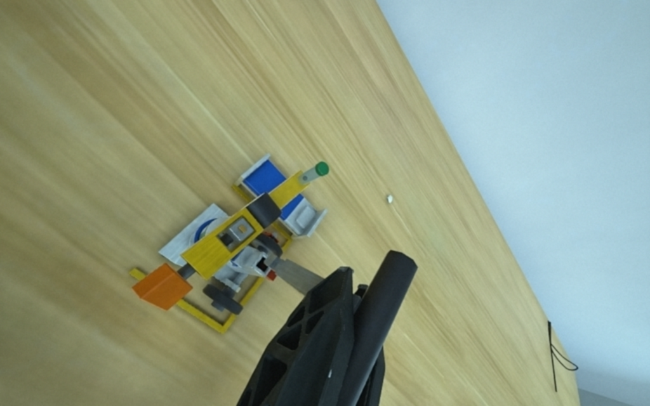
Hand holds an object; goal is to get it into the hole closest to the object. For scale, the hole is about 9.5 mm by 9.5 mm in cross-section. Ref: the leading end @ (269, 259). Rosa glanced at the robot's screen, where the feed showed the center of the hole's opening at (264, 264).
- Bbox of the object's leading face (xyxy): [263, 253, 275, 266]
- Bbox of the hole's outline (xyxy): [255, 255, 272, 273]
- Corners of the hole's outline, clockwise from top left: (263, 255), (272, 262), (264, 273), (255, 266)
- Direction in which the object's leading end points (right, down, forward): [-0.60, -0.01, 0.80]
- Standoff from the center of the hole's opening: 11.3 mm
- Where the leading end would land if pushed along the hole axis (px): (264, 259)

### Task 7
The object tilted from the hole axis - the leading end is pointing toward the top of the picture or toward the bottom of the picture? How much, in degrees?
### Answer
Up, 13°

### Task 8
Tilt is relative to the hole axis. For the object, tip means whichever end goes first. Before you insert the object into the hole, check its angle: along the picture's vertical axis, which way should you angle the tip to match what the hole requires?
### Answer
Down
